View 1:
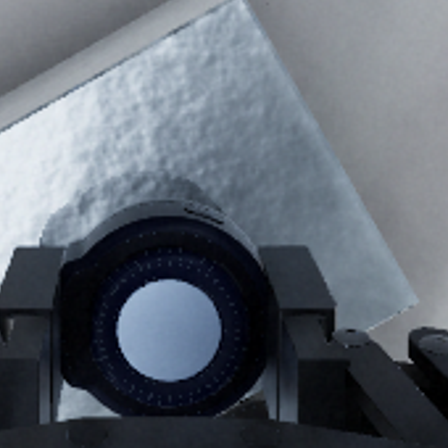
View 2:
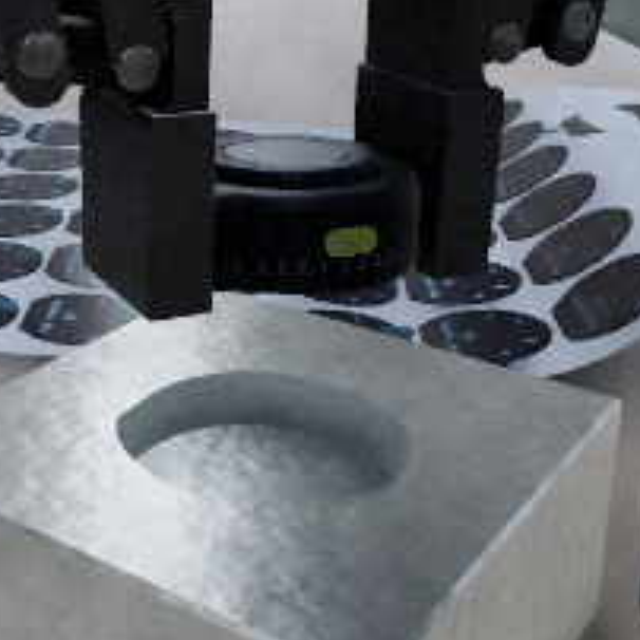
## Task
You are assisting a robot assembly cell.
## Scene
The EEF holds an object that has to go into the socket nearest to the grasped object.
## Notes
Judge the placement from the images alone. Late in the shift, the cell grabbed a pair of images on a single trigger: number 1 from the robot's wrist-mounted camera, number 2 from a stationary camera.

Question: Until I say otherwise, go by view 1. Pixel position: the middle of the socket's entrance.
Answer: [138, 265]

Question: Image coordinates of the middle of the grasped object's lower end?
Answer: [160, 296]

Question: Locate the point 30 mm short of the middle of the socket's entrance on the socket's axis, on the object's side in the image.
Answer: [144, 354]

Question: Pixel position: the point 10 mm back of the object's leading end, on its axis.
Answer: [161, 324]

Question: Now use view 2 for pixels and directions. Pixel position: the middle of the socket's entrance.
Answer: [263, 431]

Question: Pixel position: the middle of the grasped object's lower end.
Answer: [277, 257]

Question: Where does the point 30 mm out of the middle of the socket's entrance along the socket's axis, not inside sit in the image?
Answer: [278, 177]

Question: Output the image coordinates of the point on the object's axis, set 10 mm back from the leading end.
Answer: [278, 171]

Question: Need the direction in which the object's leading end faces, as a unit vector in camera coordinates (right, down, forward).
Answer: [0.01, 0.99, 0.16]

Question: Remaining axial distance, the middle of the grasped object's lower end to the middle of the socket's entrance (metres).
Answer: 0.019 m

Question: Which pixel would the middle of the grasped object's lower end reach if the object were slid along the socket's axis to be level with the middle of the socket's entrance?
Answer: [268, 415]

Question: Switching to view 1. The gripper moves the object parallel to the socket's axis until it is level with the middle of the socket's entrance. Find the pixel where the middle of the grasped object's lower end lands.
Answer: [154, 245]

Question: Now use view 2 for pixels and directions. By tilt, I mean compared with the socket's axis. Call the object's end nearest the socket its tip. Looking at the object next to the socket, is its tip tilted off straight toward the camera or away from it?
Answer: Its tip is tilted off toward the camera.

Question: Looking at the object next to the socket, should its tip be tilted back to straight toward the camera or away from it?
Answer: Its tip should be tilted back away from the camera.

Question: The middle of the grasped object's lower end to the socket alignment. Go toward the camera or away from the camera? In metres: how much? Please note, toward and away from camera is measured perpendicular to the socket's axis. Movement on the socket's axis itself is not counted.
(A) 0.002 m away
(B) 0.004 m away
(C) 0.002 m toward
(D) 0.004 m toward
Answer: D

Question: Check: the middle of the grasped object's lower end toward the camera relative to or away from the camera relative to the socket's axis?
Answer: away

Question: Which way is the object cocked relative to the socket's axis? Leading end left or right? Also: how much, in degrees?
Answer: right, 3°

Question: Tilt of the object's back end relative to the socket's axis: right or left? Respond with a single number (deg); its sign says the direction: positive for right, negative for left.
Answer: -3

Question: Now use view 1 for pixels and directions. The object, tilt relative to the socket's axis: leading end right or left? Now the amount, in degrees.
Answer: right, 1°

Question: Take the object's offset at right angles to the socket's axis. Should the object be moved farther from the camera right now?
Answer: Yes
